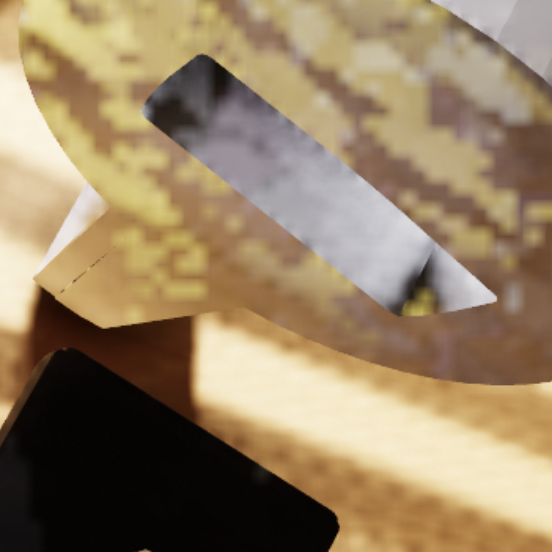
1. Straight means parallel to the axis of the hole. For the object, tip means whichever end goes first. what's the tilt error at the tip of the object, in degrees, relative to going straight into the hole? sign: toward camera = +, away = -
+5°
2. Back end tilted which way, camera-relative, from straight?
Away from the camera.
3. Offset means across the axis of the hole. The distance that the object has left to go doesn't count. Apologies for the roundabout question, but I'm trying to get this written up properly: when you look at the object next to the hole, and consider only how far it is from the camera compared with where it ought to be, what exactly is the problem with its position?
It's too far from the camera
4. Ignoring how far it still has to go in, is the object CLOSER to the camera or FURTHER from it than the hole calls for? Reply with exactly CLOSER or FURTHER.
FURTHER
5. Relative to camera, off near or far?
Far
